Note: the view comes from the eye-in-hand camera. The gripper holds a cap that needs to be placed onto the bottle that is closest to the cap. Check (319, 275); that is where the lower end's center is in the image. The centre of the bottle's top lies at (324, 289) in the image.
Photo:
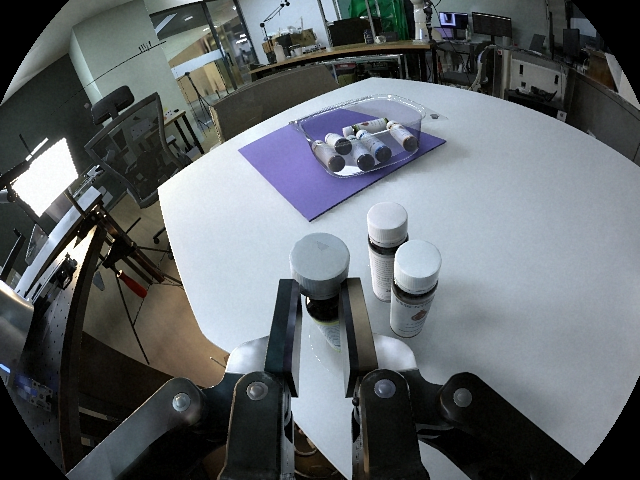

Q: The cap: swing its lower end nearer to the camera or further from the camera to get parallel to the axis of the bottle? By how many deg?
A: 7° nearer
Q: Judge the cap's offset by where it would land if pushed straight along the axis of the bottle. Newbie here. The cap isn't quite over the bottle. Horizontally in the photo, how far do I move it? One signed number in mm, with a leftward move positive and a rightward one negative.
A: +0.7 mm
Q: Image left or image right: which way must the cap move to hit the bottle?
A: Image left
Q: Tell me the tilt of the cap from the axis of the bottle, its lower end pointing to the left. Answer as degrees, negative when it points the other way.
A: 12
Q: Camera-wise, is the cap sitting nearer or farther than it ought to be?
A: nearer
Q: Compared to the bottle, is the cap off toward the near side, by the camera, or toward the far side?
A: Toward the near side, 3.6 mm.
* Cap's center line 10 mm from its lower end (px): (319, 260)
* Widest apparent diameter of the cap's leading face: 55 px
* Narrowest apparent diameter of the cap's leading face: 47 px
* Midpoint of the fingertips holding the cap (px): (320, 296)
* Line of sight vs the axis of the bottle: 32°
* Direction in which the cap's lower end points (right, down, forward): [0.00, 0.65, 0.76]
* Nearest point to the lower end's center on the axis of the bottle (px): (315, 269)
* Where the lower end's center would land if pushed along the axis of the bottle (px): (328, 295)
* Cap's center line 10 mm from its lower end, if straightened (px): (313, 260)
